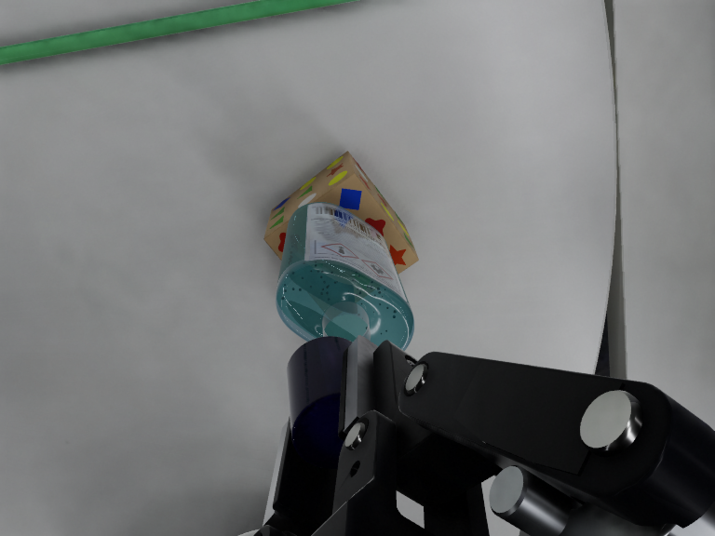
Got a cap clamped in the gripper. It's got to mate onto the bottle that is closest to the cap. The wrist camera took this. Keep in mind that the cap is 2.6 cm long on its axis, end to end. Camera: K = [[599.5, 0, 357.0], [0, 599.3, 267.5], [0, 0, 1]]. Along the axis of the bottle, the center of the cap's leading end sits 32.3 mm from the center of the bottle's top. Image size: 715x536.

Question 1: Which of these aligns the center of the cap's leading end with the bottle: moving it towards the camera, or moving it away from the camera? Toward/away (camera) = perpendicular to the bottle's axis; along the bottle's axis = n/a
away
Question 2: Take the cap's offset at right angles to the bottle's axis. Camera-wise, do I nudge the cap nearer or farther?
farther
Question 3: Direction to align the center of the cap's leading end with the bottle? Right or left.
right
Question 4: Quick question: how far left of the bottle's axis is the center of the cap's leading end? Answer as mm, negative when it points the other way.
6.4
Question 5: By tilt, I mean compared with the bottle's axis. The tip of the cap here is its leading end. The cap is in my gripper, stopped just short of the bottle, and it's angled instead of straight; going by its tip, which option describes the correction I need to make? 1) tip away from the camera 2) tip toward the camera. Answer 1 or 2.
1
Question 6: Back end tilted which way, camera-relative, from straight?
Away from the camera.
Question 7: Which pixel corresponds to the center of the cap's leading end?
[326, 370]
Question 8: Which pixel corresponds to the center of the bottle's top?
[344, 323]
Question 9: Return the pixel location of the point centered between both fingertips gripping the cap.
[350, 396]
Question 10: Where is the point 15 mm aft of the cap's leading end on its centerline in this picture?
[333, 403]
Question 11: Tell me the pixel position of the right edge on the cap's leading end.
[366, 364]
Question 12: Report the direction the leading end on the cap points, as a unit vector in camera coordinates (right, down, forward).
[-0.16, -0.42, 0.89]
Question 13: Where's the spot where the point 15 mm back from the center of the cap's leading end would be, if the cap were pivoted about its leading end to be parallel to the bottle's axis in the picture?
[327, 400]
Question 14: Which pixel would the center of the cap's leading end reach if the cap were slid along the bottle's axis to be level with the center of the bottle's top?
[324, 320]
